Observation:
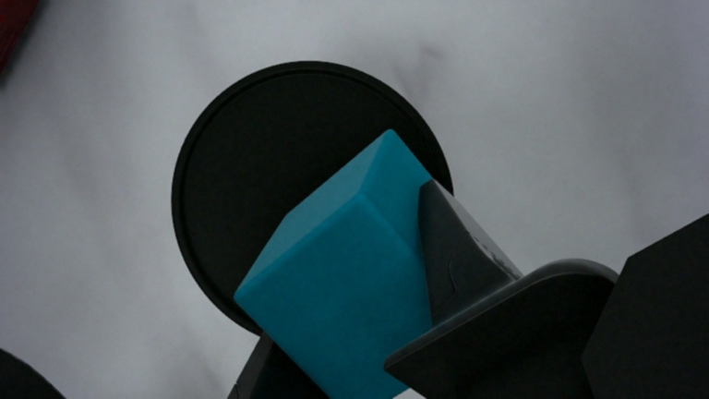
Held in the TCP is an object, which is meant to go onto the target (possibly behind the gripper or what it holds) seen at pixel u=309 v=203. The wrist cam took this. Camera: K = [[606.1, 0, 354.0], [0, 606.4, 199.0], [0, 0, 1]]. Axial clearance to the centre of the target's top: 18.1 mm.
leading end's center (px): (385, 230)
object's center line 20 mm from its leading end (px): (373, 268)
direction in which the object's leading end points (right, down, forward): [0.18, -0.42, 0.89]
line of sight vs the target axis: 8 degrees
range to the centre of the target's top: 18.5 cm
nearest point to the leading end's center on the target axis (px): (299, 203)
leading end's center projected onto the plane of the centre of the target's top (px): (386, 227)
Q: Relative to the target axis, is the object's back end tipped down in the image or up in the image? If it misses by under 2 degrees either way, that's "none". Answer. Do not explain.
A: down
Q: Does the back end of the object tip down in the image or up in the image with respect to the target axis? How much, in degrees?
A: 25 degrees down
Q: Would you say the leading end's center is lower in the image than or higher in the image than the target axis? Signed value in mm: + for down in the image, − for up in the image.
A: 7.1
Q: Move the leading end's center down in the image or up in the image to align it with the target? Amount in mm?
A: 7.1 mm up
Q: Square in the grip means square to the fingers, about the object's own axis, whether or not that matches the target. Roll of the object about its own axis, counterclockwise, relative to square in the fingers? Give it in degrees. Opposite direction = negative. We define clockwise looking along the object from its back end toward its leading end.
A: -2
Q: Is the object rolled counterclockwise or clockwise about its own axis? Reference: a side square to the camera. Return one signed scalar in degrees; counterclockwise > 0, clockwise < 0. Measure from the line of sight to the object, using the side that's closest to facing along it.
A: -36
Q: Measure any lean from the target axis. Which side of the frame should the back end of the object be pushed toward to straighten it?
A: Right
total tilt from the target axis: 26 degrees
